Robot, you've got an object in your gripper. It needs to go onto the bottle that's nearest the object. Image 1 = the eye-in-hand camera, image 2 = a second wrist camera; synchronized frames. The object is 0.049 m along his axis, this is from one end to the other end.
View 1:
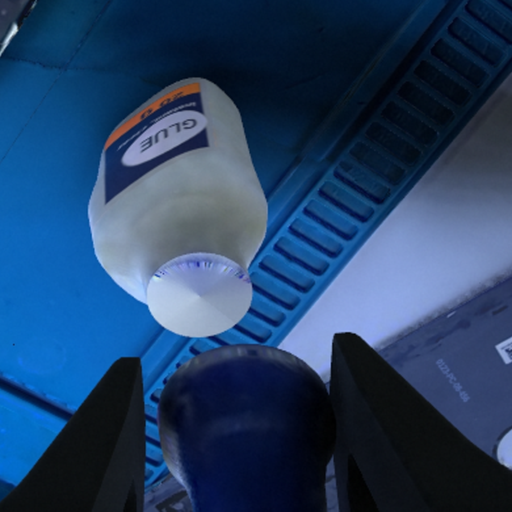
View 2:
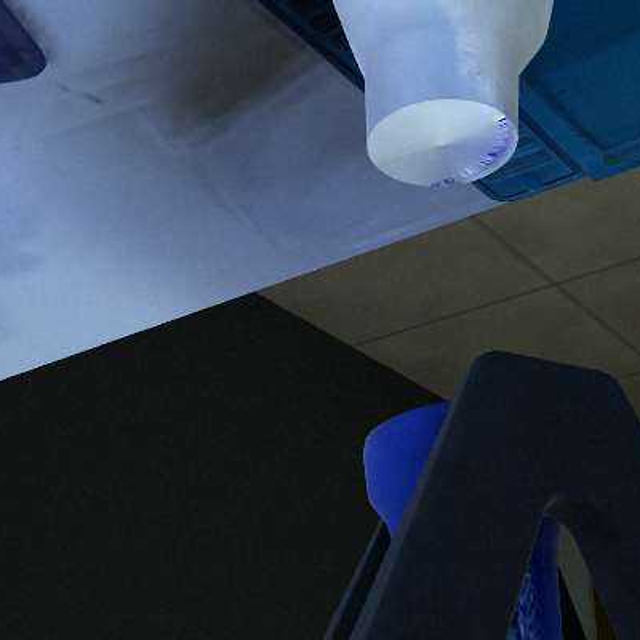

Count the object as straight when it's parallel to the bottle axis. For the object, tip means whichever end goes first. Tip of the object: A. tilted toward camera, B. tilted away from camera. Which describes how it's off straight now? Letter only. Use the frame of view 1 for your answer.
B

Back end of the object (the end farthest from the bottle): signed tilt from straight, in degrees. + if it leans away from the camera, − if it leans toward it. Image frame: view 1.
-3°

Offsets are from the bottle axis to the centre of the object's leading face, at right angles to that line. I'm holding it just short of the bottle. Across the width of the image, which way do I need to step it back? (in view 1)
To the left.

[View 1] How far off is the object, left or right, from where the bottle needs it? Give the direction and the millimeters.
4 mm right

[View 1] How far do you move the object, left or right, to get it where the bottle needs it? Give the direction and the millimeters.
4 mm left

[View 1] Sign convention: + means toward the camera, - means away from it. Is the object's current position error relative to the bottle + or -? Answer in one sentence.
The error is +.

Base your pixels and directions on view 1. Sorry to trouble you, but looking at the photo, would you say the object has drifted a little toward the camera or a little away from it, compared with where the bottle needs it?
toward

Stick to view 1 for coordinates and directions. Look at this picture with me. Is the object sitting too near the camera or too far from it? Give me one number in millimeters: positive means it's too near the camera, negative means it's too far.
+3 mm
